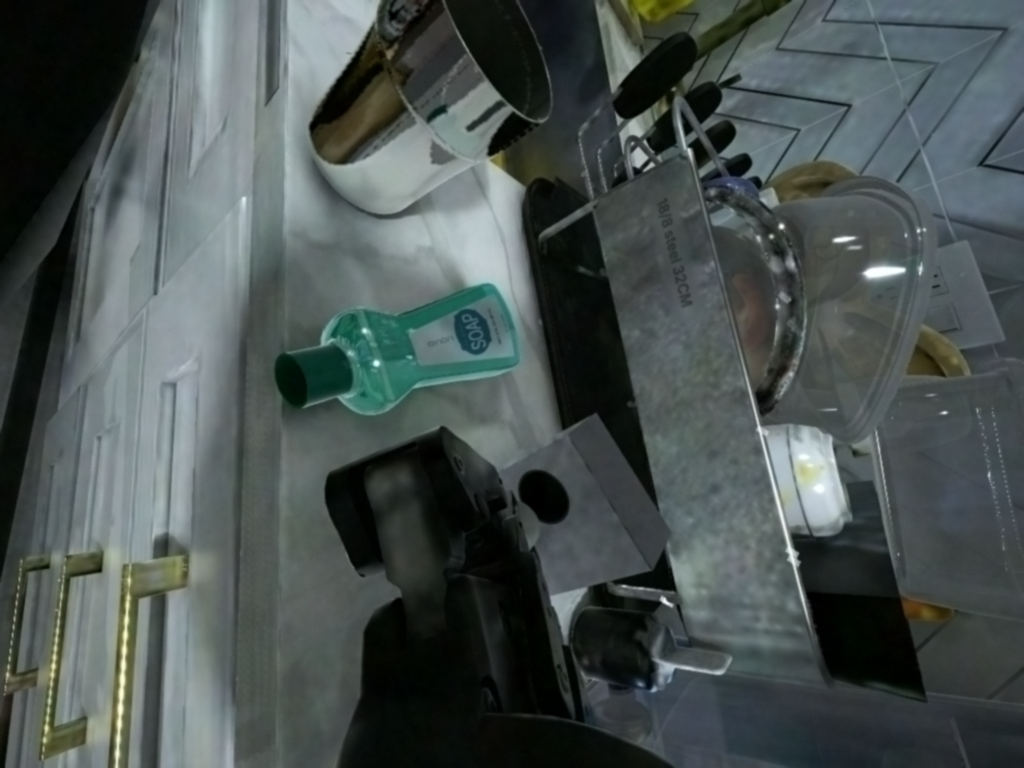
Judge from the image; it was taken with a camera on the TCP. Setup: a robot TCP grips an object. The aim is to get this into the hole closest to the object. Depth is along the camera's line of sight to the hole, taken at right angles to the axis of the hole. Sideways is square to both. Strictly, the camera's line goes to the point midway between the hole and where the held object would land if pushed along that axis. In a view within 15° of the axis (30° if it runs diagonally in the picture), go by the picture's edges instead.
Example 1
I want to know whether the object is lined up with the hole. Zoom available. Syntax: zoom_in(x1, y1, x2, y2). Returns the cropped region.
zoom_in(470, 420, 610, 560)
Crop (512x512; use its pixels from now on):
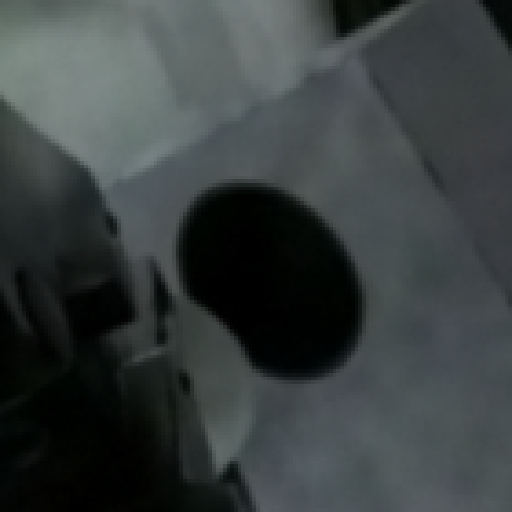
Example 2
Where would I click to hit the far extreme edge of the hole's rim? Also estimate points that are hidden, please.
(213, 330)
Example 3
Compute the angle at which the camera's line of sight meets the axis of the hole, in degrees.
41.8°
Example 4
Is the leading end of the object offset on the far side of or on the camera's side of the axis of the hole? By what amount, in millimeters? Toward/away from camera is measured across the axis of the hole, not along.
far side, 11 mm
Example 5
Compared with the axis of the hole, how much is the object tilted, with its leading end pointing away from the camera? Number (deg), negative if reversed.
2.3
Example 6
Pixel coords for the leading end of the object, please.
(172, 373)
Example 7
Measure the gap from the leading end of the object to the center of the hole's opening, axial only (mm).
12 mm
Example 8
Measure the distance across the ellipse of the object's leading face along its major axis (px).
193 px
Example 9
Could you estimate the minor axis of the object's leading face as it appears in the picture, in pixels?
138 px
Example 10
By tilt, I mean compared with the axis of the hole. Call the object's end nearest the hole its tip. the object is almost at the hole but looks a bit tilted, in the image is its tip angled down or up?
its tip is angled up.
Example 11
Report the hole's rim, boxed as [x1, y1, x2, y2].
[183, 190, 355, 373]
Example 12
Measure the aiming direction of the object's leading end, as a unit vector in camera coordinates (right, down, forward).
[0.46, -0.29, 0.84]
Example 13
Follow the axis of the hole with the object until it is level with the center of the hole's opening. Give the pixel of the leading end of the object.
(222, 327)
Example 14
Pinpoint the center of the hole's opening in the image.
(266, 282)
